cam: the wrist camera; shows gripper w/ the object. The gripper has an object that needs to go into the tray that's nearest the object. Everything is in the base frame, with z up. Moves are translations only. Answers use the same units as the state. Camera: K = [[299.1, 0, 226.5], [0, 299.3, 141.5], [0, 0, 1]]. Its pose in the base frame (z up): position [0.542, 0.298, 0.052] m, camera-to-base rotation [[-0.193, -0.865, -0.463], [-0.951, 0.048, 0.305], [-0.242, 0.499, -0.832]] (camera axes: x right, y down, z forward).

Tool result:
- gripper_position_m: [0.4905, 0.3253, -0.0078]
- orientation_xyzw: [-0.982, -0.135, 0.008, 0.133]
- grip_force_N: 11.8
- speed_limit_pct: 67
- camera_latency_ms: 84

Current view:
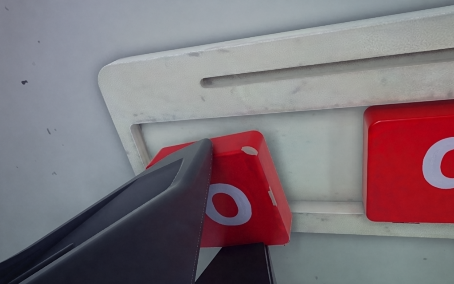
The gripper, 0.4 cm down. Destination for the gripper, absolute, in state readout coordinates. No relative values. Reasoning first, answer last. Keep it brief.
Now at [0.4905, 0.3253, -0.0078]
Move by [0.0000, 0.0000, -0.0040]
x: 0.4905 + 0.0000 = 0.4905
y: 0.3253 + 0.0000 = 0.3253
z: -0.0078 - 0.0040 = -0.0118
Answer: [0.4905, 0.3253, -0.0118]
